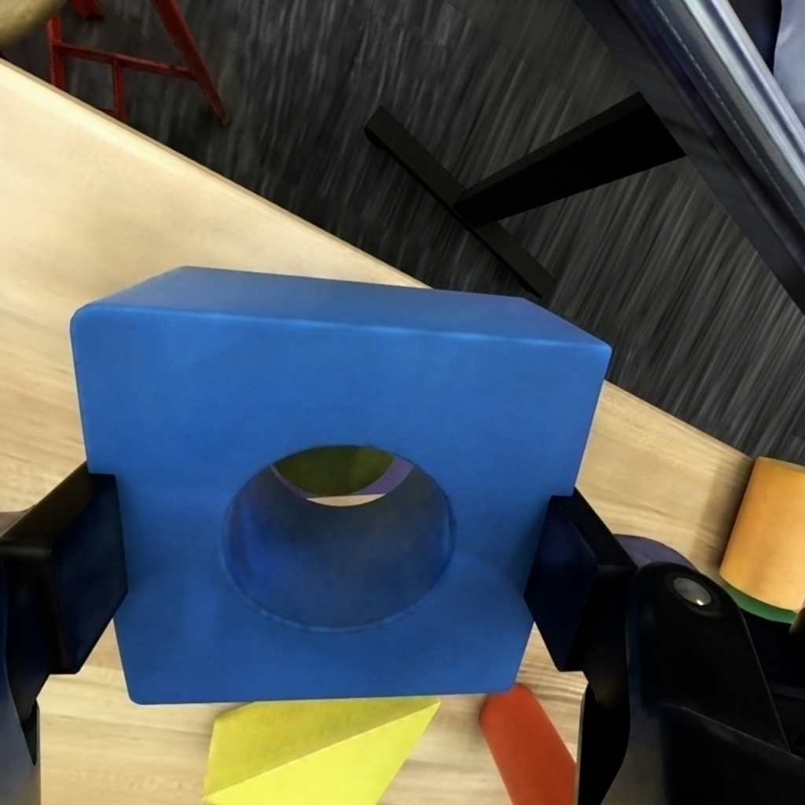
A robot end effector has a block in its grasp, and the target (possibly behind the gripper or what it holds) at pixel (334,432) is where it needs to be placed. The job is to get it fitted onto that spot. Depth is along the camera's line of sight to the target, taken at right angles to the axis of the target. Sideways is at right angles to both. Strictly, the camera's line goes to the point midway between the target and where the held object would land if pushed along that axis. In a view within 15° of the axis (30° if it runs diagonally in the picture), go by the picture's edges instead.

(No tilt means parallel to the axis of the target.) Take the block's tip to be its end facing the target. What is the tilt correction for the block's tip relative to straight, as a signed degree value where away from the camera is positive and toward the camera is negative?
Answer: +6°

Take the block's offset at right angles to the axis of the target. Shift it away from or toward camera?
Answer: Away

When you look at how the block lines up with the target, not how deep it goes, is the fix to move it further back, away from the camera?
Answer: Yes

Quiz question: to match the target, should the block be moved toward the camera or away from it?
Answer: Away from it

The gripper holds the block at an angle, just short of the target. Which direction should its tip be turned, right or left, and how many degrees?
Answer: Left, 12 degrees

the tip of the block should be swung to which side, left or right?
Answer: left

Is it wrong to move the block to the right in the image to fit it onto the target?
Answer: Yes
